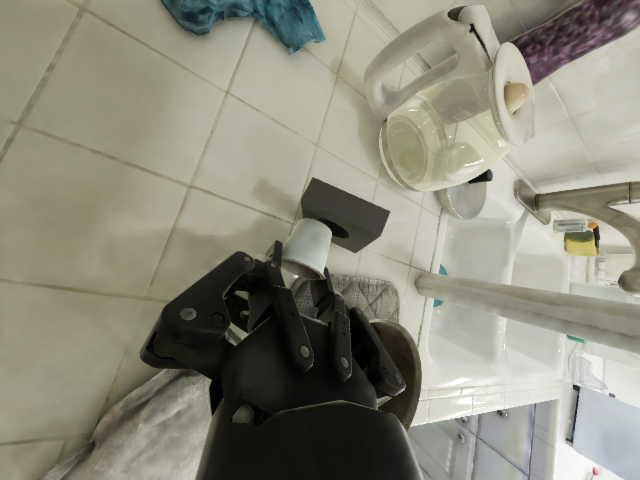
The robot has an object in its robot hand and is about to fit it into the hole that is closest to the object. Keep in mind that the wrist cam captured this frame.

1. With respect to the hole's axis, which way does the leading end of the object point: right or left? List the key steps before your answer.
Leading end at (315, 228)
30 mm back along its center line: (304, 255)
If it were straight, that would be at (301, 255)
The difference has a component of 2.4 px right
At about 1.06 px/mm, that's 2.4 / 1.06 = 2.3 mm
Its back end leans asin(2.3 / 30) = 4° that way, so its leading end points left
=> left
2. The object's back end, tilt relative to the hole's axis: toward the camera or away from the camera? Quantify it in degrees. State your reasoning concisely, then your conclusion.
If it were straight, the object would be seen about 75° from end-on
It's seen about 63° from end-on
Its back end leans 75 - 63 = 12° toward the camera, so its leading end points away from the camera
=> toward, 12 degrees
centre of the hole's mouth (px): (330, 228)
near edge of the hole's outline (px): (334, 222)
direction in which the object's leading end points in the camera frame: [0.32, -0.85, 0.42]
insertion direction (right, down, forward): [0.42, -0.88, 0.22]
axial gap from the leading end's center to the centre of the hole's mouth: 7.2 mm
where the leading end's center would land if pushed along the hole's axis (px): (318, 222)
